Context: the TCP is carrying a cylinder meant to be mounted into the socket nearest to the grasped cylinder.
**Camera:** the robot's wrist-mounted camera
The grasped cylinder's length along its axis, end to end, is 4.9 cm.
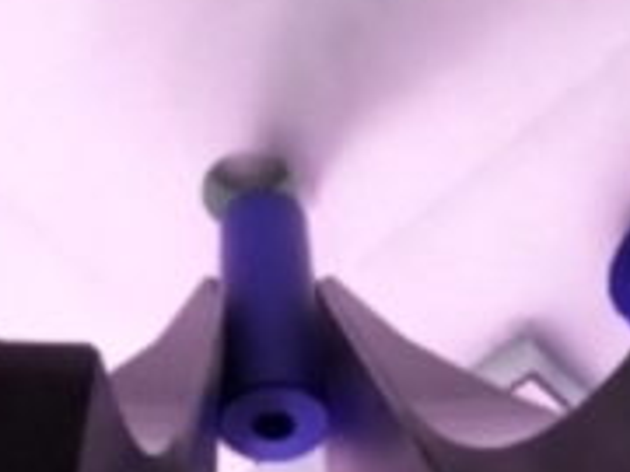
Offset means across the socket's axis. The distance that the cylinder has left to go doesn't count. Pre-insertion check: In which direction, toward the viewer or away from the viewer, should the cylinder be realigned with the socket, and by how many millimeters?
Toward the viewer, 3.1 mm
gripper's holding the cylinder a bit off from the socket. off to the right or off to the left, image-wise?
to the right
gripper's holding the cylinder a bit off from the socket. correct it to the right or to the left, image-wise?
to the left
